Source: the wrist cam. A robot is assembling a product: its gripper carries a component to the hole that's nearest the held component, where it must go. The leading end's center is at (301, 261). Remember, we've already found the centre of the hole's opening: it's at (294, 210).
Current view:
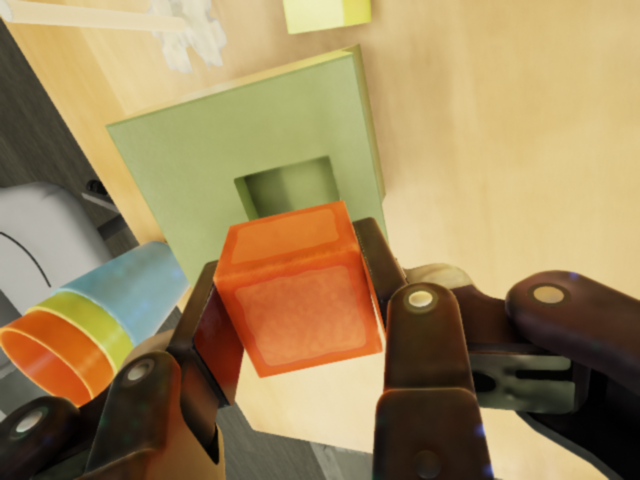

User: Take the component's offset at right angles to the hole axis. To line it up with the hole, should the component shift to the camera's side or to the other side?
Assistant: the camera's side
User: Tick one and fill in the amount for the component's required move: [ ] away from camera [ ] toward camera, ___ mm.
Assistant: Toward camera, 2.9 mm
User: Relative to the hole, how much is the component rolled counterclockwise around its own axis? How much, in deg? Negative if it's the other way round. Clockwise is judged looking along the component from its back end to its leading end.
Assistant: -1
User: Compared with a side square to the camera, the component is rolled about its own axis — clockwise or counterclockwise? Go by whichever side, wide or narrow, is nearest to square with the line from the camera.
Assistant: counterclockwise
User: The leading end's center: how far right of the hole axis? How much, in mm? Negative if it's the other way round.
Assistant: 2.3
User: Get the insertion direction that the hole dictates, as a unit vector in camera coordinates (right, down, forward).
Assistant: [-0.06, -0.48, 0.87]
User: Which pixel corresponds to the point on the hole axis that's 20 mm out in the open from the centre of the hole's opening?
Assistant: (294, 233)
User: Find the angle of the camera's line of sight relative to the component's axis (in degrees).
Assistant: 32 degrees
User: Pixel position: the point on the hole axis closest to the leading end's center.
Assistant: (294, 253)
